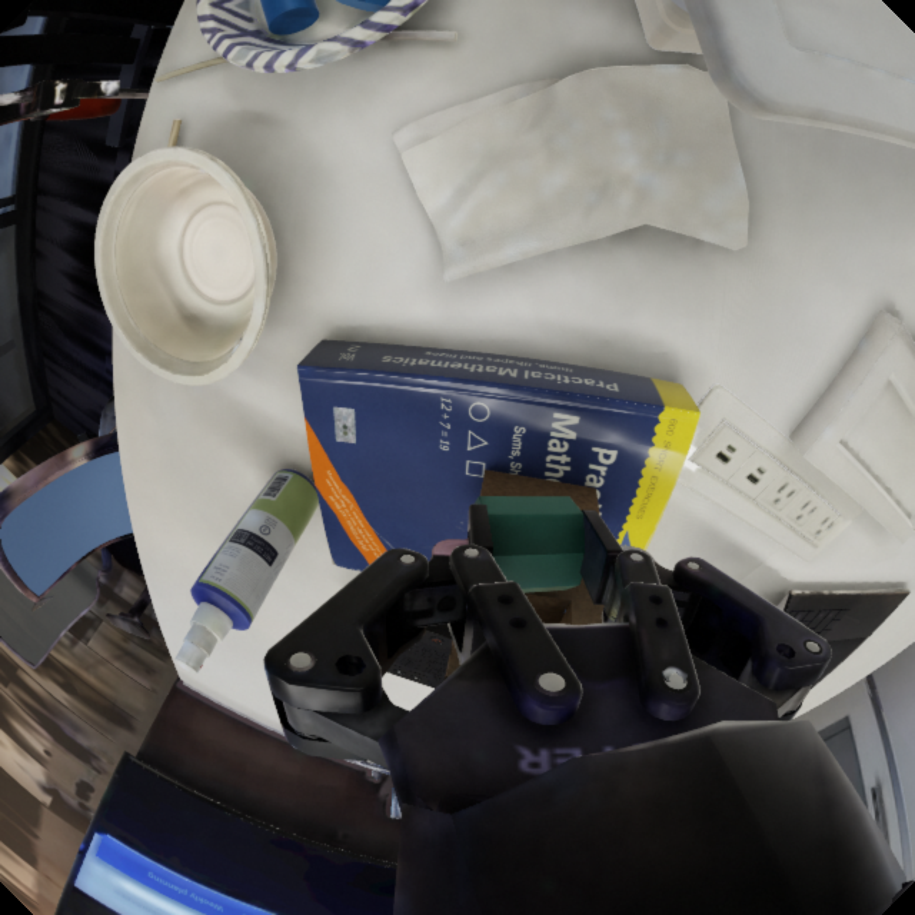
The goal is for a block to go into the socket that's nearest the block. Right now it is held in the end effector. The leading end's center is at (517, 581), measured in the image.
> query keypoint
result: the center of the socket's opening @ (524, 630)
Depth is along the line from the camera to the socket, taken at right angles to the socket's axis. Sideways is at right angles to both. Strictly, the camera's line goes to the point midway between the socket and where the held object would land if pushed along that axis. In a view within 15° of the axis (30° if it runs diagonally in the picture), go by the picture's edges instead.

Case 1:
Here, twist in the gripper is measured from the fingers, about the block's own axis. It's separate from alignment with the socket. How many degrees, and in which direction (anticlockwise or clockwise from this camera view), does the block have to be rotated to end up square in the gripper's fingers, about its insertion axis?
8°, clockwise

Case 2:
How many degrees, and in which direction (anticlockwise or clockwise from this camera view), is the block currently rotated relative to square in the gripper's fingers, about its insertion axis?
8°, anticlockwise

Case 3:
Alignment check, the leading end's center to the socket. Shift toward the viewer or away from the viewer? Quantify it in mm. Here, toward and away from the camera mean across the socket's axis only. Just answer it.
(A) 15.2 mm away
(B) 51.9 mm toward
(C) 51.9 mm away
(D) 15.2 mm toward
D

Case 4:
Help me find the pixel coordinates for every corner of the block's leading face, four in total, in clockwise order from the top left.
(469, 570), (553, 567), (566, 592), (476, 596)

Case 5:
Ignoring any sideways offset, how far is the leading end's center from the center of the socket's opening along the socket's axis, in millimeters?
11.6 mm

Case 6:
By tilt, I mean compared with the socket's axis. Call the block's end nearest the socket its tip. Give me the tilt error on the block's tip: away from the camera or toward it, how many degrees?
Toward the camera, 15°

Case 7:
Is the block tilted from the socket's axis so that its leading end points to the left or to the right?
right

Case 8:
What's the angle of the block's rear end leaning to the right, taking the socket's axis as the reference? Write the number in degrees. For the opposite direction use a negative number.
-6

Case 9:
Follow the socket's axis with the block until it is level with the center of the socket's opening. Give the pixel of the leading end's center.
(512, 596)

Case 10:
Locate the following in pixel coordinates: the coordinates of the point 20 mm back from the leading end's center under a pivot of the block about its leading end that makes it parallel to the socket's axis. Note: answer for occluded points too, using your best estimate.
(526, 552)

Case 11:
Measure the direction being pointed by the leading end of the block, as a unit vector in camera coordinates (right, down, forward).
[-0.08, 0.93, 0.35]

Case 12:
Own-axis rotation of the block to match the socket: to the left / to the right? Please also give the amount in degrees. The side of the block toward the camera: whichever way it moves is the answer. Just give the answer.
15 degrees left

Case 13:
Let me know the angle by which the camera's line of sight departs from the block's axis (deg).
54

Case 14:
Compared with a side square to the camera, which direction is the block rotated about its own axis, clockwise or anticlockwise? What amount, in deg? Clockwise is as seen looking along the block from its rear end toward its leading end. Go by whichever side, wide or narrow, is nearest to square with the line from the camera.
21 degrees anticlockwise

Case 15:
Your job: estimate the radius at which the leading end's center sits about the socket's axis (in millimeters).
18.4
